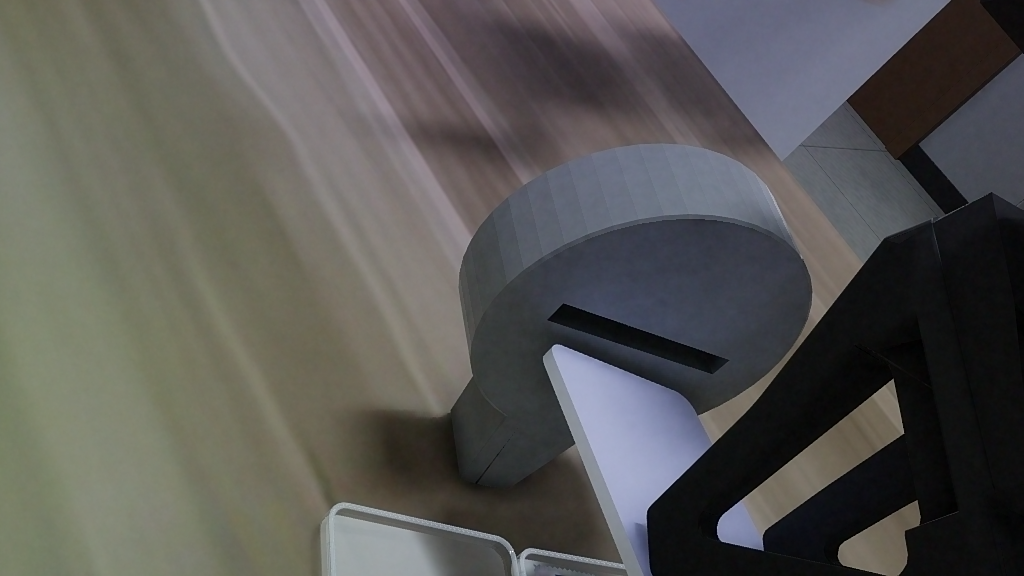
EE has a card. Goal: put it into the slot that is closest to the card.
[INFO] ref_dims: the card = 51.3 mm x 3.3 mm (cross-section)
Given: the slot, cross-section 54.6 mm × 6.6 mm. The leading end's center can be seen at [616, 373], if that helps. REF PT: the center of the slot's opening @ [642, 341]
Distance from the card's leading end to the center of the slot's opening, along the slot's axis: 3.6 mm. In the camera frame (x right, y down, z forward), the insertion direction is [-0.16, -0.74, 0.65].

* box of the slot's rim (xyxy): [546, 303, 729, 374]
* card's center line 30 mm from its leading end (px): [661, 469]
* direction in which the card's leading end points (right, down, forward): [-0.26, -0.67, 0.69]
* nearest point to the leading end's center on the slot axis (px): [646, 352]
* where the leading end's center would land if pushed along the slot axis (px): [613, 362]
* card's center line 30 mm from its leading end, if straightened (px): [646, 478]
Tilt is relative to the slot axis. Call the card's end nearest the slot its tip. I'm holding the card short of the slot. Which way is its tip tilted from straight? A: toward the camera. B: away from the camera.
B
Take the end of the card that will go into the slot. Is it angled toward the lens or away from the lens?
Away from the lens
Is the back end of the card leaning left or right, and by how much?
Right, 7°
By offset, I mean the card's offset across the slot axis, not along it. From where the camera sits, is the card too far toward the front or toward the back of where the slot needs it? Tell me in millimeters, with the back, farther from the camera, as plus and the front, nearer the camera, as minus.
+5.2 mm
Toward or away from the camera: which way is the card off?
Away from the camera
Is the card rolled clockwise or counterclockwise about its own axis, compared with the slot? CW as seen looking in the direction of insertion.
clockwise
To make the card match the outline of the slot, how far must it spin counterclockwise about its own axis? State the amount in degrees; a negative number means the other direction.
6
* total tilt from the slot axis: 8°
